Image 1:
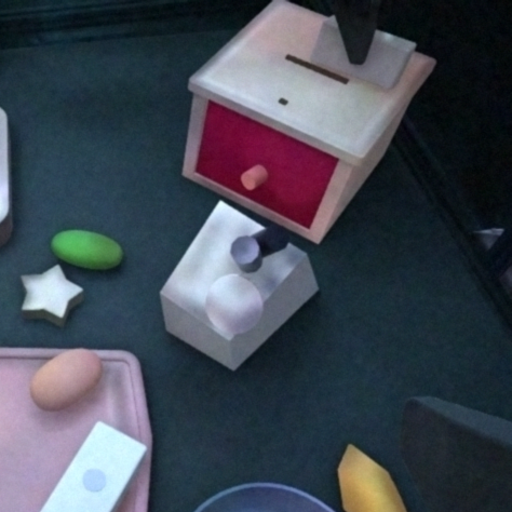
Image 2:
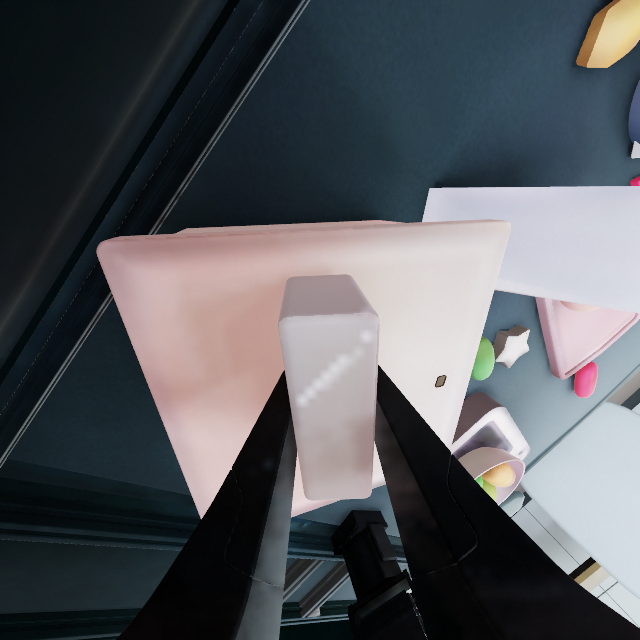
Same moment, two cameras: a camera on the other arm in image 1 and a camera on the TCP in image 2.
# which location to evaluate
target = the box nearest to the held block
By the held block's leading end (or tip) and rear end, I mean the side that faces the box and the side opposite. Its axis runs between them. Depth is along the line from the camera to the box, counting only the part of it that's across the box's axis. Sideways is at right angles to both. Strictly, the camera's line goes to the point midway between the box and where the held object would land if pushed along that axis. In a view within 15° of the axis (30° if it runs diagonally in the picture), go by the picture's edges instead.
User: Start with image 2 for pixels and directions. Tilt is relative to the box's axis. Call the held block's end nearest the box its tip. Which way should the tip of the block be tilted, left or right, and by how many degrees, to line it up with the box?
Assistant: Left, 14.4 degrees

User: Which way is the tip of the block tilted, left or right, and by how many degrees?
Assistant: Right, 14.4 degrees

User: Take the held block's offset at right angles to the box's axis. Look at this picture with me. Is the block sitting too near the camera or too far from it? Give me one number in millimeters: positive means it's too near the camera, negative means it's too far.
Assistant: +30.7 mm

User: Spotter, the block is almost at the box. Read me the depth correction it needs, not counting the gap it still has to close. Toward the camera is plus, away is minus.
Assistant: -30.7 mm

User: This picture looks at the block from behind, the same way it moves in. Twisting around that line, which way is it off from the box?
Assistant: Counterclockwise.

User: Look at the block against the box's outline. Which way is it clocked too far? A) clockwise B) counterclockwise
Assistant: B
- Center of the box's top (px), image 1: [314, 69]
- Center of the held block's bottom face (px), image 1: [353, 71]
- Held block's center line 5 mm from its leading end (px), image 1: [355, 65]
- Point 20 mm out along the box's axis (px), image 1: [321, 48]
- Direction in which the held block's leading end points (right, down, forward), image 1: [-0.14, 0.72, 0.68]
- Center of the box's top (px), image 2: [348, 401]
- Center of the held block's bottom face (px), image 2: [325, 361]
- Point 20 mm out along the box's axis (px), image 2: [367, 435]
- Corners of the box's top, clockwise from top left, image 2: [88, 239], [519, 219], [446, 463], [209, 547]
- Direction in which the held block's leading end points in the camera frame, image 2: [-0.04, -0.44, 0.90]
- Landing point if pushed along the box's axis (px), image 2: [322, 356]
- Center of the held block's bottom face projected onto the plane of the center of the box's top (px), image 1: [351, 75]
